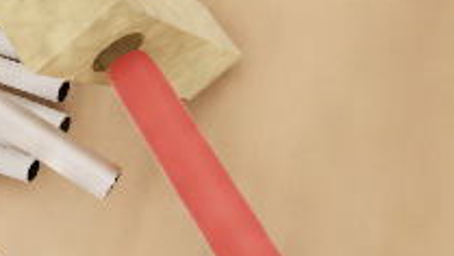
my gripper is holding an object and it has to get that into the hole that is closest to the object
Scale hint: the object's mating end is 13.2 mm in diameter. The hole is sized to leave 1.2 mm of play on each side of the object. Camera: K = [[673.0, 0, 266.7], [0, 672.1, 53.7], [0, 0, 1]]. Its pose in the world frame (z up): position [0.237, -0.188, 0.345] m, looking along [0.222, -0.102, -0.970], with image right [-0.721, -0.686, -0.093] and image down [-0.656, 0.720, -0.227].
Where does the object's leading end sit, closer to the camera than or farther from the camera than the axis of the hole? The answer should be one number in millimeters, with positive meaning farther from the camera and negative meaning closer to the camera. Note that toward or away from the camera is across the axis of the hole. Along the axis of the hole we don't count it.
5.6

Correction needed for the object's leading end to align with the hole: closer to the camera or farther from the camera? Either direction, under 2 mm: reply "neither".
Closer

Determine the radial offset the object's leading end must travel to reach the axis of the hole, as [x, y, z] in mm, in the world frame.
[-0.1, -0.4, 5.5]

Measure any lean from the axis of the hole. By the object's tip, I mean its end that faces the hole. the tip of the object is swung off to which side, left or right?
right

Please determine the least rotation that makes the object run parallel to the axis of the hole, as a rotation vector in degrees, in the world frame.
[0, -1, 3]

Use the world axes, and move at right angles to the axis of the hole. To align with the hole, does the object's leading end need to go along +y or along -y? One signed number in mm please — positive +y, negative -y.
-0.4

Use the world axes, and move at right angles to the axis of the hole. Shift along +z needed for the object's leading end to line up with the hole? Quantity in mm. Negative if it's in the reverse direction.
5.5

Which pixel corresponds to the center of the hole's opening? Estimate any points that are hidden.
(118, 52)

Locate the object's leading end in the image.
(126, 61)

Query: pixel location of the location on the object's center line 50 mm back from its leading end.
(227, 223)

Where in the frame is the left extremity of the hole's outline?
(92, 70)

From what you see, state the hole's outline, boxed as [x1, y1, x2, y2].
[91, 32, 144, 72]

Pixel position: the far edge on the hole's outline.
(124, 61)

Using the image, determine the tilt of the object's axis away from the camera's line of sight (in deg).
69°

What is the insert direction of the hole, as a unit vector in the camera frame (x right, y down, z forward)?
[-0.60, -0.76, 0.24]

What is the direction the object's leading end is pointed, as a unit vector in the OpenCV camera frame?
[-0.55, -0.79, 0.26]

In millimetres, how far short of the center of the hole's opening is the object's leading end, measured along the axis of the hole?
1.2 mm

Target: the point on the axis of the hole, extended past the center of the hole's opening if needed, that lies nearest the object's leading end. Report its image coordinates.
(121, 56)

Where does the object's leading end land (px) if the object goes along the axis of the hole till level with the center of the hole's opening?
(123, 58)
